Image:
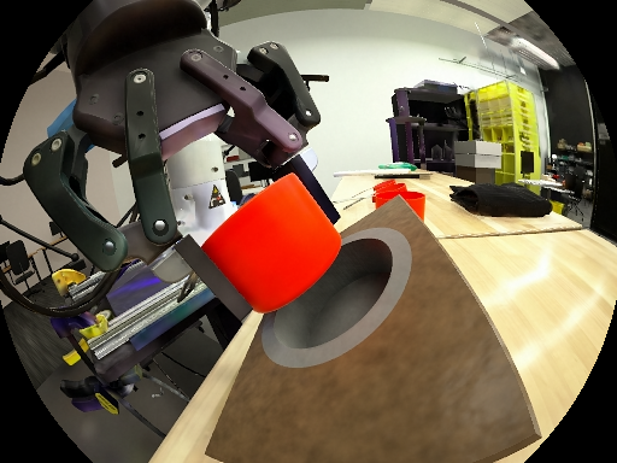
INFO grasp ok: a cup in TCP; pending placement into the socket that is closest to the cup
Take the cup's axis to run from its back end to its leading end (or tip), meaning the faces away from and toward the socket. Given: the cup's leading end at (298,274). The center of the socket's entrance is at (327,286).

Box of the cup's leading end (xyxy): [257, 238, 343, 315]
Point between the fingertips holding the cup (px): (290,268)
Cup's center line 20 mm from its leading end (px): (268,240)
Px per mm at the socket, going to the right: 2.7
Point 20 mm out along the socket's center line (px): (293,247)
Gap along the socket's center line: 4 mm
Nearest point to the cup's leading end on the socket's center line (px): (320,278)
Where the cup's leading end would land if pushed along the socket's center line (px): (304,281)
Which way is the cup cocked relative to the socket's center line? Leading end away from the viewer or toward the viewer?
Toward
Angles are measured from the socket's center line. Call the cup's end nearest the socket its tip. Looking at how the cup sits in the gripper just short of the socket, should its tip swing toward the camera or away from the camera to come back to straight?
Its tip should swing 5° away from the camera.
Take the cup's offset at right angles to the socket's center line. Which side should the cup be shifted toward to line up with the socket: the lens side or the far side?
the lens side
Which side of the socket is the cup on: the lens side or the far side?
the far side
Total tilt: 5°
